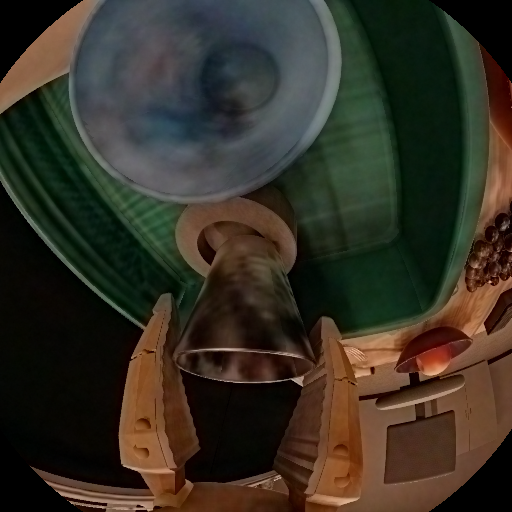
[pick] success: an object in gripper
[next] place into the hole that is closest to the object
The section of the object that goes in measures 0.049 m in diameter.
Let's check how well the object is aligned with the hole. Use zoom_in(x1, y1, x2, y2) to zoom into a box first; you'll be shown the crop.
zoom_in(150, 150, 420, 420)
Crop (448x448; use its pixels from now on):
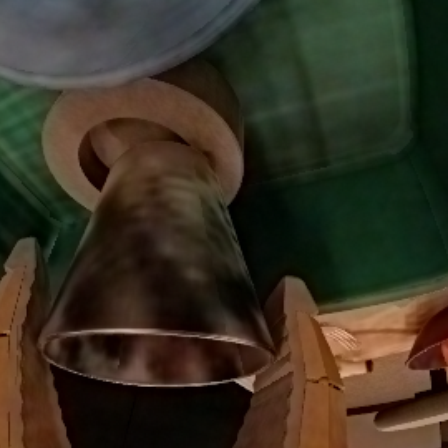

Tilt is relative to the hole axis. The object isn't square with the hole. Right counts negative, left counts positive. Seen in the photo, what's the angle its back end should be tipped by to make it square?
7.4°

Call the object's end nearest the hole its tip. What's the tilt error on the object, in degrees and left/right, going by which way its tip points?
7.4° left

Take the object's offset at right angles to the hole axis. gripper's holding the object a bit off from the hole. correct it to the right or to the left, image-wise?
to the left

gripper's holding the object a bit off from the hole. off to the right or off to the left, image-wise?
to the right
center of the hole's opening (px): (137, 168)
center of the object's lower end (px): (163, 178)
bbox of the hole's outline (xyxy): [78, 117, 200, 209]
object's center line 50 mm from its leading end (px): (158, 288)
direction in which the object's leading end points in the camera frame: [0.01, -0.72, 0.69]
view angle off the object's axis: 46.8°
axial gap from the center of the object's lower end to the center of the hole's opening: 0.004 m
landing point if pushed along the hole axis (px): (165, 171)
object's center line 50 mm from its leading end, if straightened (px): (139, 286)
